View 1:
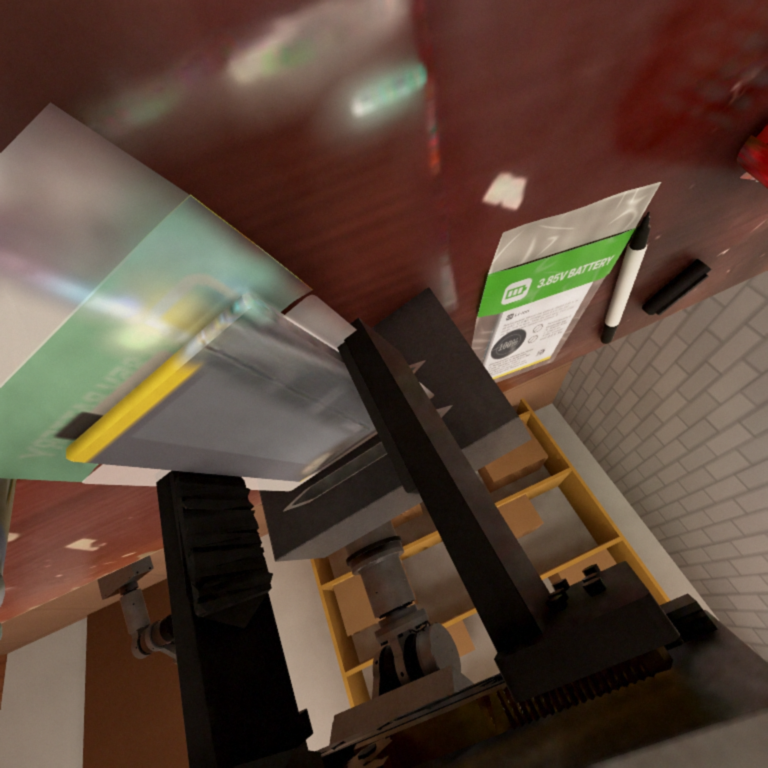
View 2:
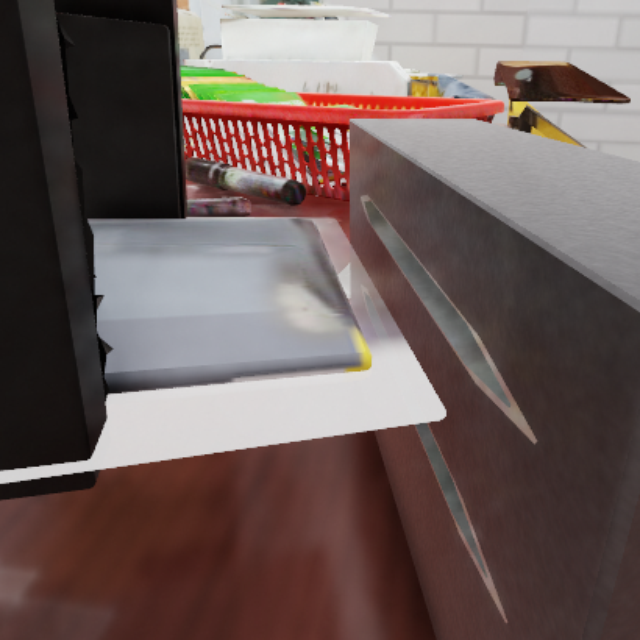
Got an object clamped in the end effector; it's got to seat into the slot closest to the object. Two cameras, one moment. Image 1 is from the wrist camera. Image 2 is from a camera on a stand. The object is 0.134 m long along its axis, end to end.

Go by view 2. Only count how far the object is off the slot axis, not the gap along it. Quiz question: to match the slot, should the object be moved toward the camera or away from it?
Toward it

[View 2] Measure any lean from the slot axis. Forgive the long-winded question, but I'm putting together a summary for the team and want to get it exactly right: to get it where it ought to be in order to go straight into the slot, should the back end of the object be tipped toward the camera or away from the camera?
Away

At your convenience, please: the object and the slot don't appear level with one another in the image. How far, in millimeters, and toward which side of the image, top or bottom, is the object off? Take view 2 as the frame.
Toward the bottom, 3 mm

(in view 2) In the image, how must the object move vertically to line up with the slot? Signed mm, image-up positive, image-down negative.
+3 mm

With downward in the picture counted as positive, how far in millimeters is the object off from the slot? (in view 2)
+3 mm
